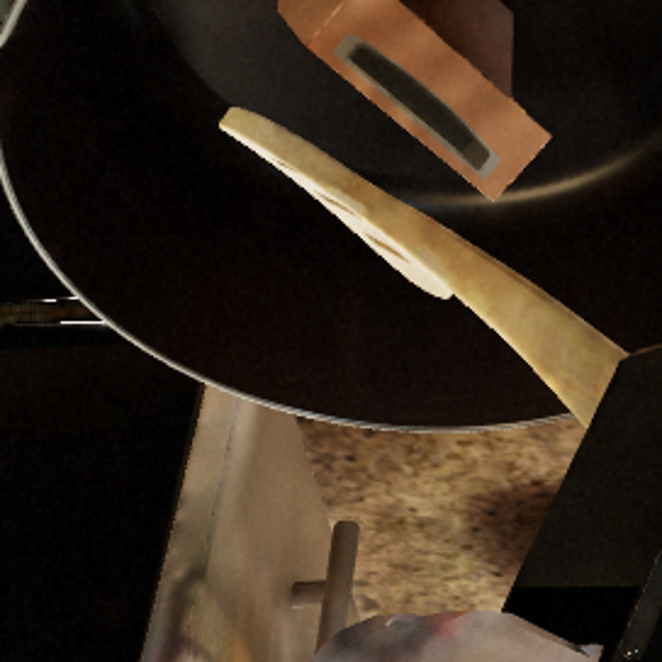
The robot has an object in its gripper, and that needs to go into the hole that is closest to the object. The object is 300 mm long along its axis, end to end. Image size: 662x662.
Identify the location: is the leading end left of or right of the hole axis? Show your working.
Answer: Leading end at (308, 177), hole at (423, 106)
Gap along the axis ≈ 1.6 mm
Pushed straight in, it lands at (306, 175)
Its miss has a component of 120.1 px left
Scale that way ≈ 4.02 px/mm
Offset = 120.1 / 4.02 = 29.9 mm
Answer: Left
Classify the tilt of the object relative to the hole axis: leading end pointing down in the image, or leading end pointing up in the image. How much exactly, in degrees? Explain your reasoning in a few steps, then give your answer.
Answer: Leading end at (308, 177)
50 mm back along its center line: (343, 204)
If it were straight, that would be at (361, 262)
The difference has a component of 56.5 px up in the image
At about 4.31 px/mm, that's 56.5 / 4.31 = 13.1 mm
Its tail end leans asin(13.1 / 50) = 15° that way, so its leading end points down in the image
Answer: Down, 15°
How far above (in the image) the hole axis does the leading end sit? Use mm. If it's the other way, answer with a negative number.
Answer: -14.0
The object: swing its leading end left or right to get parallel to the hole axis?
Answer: Left
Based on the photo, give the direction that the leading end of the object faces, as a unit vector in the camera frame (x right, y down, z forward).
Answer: [-0.29, -0.16, 0.94]
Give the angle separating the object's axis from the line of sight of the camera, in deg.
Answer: 11°
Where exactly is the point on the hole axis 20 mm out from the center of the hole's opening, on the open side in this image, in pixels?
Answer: (448, 133)
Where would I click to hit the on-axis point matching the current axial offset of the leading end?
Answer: (425, 108)
